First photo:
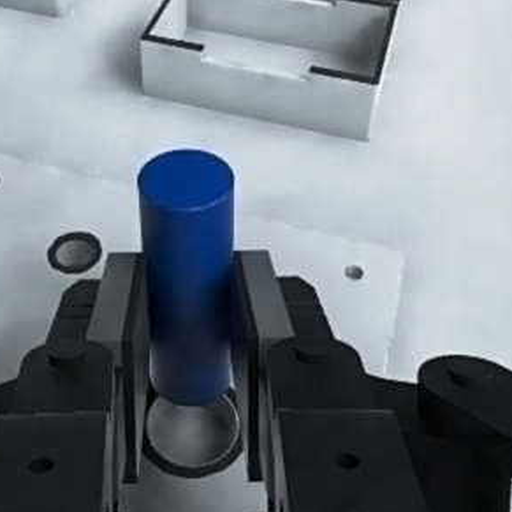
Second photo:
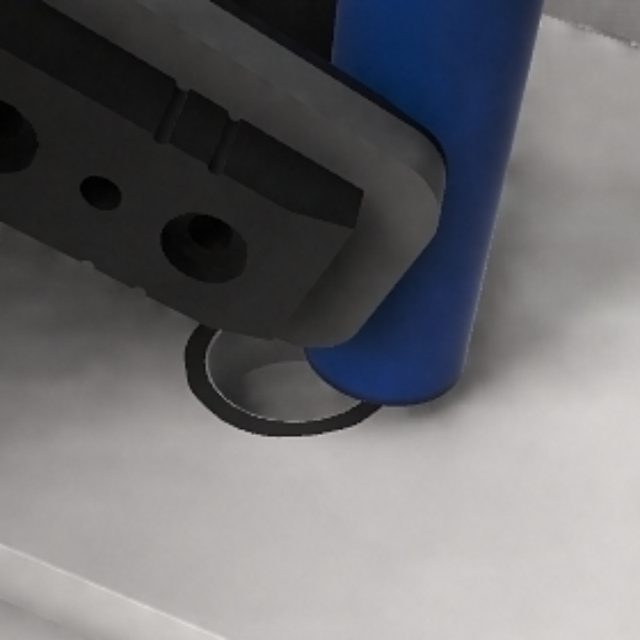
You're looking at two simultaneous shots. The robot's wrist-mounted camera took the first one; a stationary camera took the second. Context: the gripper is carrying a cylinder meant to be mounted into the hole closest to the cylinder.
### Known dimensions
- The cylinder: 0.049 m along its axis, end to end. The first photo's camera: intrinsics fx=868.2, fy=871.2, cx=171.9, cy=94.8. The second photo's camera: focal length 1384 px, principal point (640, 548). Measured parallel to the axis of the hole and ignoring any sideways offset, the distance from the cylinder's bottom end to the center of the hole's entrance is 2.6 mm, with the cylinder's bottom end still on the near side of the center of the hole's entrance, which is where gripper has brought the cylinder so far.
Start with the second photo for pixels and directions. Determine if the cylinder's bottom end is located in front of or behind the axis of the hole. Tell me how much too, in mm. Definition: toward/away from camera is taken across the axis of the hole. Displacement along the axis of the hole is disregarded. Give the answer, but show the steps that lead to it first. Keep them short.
The second photo: lower end at (384, 353), hole at (295, 359)
The first photo: lower end at (191, 373), hole at (192, 423)
Let g be the gap along the axis, d the offset away from the second photo's camera, and s the offset to the right in the second photo
s ≈ 8.8 mm
In the second photo it looks 0.6 mm out along the axis: 0.73 g + 0.68 d - 0.03 s = 0.6
In the first photo it looks -0.2 mm across the axis (right is positive): -0.98 d - 0.19 s = -0.2
Solving: g = 2.6 mm, d = -1.5 mm
So: In front, 1.5 mm
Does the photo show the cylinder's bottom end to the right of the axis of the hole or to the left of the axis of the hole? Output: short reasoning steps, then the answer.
Lower end at (384, 353), hole at (295, 359)
Gap along the axis ≈ 2.6 mm
Pushed straight in, it lands at (384, 372)
Its miss has a component of 88.8 px to the right
Scale that way ≈ 10.11 px/mm
Offset = 88.8 / 10.11 = 8.8 mm
So: Right
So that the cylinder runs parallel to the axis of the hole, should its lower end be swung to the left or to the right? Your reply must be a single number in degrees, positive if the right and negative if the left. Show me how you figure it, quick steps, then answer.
Lower end at (384, 353)
30 mm back along its center line: (426, 90)
If it were straight, that would be at (391, 87)
The difference has a component of 35.6 px to the right
At about 12.07 px/mm, that's 35.6 / 12.07 = 2.9 mm
Its top leans asin(2.9 / 30) = 6° that way, so its lower end points to the left
So: 6
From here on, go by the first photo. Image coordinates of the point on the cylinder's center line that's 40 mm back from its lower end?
(186, 218)
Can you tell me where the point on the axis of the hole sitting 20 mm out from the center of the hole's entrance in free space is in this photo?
(192, 361)
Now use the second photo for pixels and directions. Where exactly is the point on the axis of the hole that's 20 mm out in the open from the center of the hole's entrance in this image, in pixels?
(288, 195)
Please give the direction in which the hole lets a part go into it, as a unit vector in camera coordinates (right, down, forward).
[-0.16, 0.64, 0.76]
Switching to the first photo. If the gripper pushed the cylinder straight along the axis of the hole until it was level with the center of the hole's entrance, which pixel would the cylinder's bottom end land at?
(191, 381)
